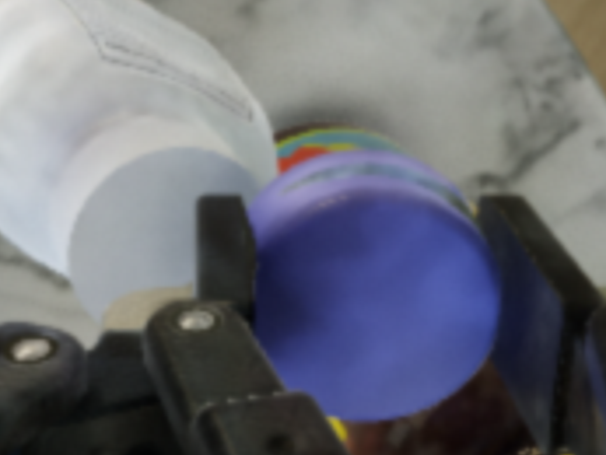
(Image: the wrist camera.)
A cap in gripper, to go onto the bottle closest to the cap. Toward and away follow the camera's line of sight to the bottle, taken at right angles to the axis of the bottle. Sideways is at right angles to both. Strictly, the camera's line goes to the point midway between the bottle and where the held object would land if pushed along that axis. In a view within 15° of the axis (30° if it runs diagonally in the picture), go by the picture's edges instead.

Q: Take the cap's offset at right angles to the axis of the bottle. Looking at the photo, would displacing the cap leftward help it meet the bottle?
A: Yes

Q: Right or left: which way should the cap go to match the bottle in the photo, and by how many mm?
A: Left, 22.0 mm

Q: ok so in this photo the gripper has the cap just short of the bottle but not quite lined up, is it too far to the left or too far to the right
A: too far to the right

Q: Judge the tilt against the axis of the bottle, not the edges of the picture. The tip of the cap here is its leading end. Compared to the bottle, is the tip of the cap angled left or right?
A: Right.

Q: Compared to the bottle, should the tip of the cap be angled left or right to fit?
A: Left.

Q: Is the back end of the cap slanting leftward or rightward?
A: It slants leftward.
